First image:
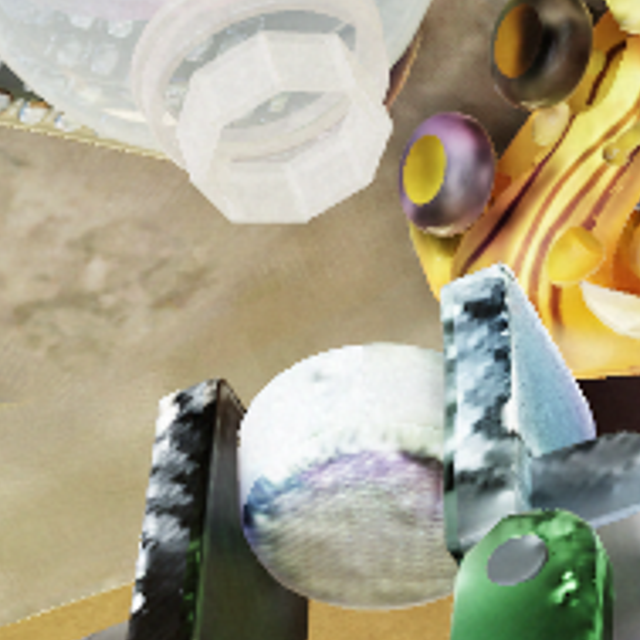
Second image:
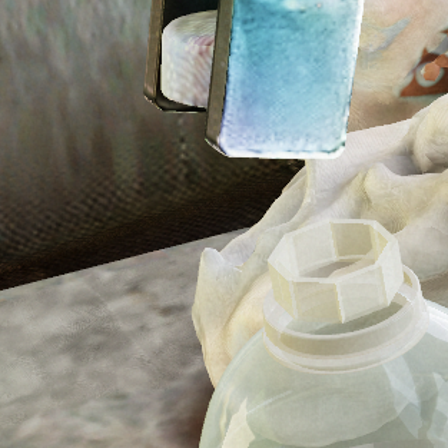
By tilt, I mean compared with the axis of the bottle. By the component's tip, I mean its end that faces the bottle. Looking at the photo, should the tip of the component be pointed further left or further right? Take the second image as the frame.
It should be pointed further right.
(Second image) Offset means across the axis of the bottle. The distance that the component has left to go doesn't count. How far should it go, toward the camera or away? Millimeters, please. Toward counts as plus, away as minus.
+1.3 mm
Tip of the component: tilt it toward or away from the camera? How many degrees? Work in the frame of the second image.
Away, 13°
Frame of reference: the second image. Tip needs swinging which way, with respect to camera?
Away from the camera.
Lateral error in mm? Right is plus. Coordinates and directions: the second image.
-9.2 mm
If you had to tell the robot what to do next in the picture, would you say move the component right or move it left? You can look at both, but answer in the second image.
I'd say move it right.
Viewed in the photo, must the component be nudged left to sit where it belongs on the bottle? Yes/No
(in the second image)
No
